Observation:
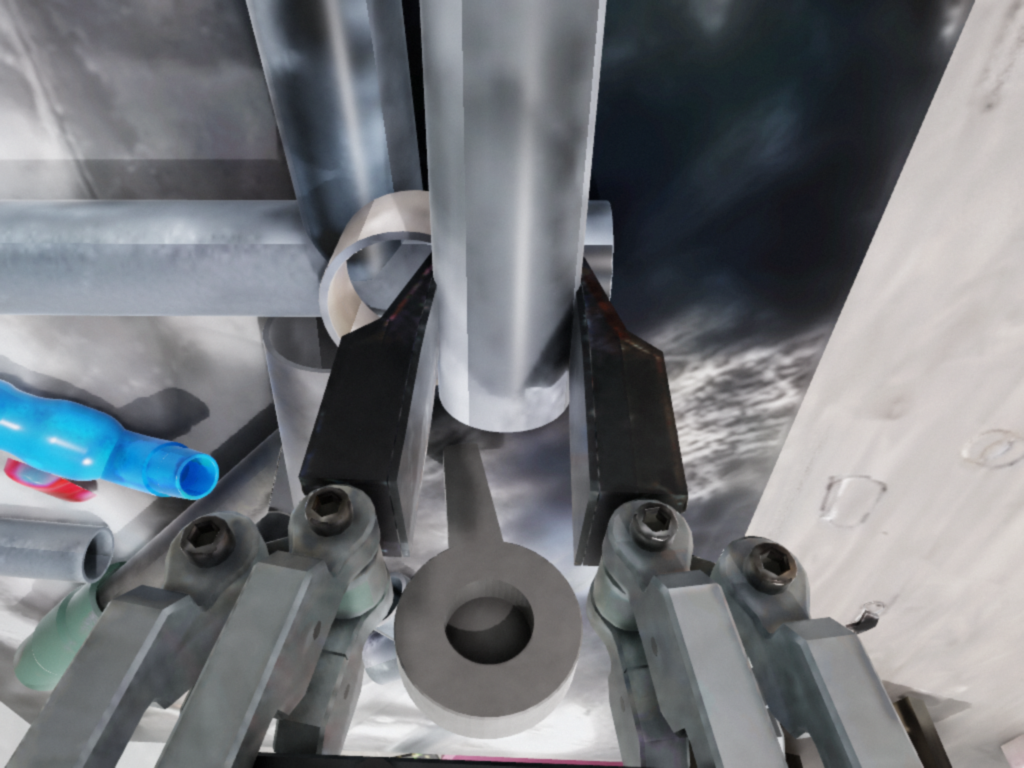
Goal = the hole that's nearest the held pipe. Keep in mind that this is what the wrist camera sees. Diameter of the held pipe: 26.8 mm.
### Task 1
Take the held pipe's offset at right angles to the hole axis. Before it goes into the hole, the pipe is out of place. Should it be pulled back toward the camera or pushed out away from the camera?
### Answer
Pushed out

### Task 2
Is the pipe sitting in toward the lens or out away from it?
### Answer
in

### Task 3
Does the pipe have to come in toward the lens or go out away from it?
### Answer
out

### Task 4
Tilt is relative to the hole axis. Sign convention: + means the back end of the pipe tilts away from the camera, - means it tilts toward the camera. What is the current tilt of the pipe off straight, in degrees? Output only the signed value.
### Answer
+8

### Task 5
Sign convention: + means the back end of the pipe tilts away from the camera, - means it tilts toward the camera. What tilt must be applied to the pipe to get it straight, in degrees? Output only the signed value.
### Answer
-8

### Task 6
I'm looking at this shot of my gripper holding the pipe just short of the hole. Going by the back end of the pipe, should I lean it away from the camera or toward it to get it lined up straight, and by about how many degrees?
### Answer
Toward the camera, 8°

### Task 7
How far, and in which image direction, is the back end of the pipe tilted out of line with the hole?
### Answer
2° to the left

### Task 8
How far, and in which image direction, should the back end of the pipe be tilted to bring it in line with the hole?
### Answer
2° to the right
